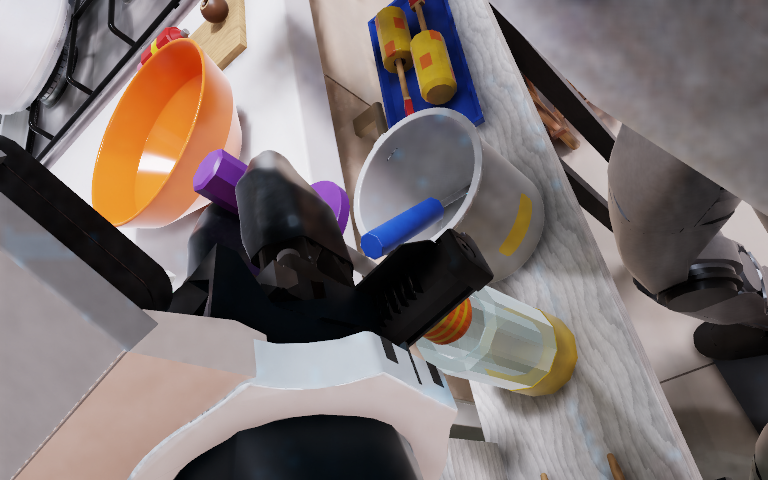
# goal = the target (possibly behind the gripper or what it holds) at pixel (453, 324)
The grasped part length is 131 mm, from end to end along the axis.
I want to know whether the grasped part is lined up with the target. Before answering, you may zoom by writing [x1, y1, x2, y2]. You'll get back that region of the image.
[330, 160, 580, 410]
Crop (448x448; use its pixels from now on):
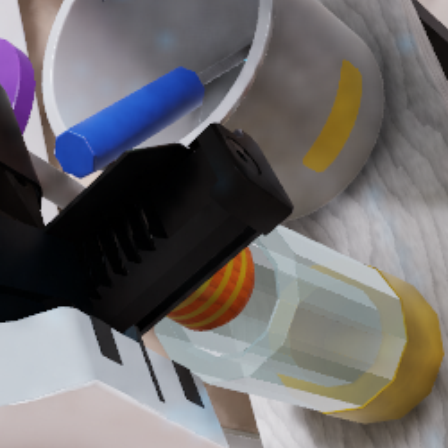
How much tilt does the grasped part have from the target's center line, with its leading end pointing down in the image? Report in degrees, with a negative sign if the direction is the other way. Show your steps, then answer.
Leading end at (220, 287)
50 mm back along its center line: (85, 204)
If it were straight, that would be at (92, 241)
The difference has a component of 32.9 px up in the image
At about 4.54 px/mm, that's 32.9 / 4.54 = 7.2 mm
Its back end leans asin(7.2 / 50) = 8° that way, so its leading end points down in the image
=> 8
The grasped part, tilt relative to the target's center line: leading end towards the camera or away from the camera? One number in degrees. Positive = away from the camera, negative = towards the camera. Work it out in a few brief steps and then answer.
Leading end at (220, 287)
50 mm back along its center line: (85, 204)
If it were straight, that would be at (92, 241)
The difference has a component of 22.2 px away from the camera
At about 3.26 px/mm, that's 22.2 / 3.26 = 6.8 mm
Its back end leans asin(6.8 / 50) = 8° that way, so its leading end points towards the camera
=> -8
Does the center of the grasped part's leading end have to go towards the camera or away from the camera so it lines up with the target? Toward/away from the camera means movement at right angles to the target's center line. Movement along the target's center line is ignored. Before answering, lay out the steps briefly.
Leading end at (220, 287), target at (221, 294)
Gap along the axis ≈ 13.5 mm
Pushed straight in, it lands at (249, 298)
Its miss has a component of 27.9 px towards the camera
Scale that way ≈ 3.15 px/mm
Offset = 27.9 / 3.15 = 8.9 mm
=> Away
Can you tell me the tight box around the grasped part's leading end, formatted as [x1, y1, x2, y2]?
[185, 245, 258, 331]
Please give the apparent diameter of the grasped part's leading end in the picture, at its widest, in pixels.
91 px
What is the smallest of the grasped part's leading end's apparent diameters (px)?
65 px
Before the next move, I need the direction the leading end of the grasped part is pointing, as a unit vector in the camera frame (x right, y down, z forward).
[0.68, 0.45, 0.58]
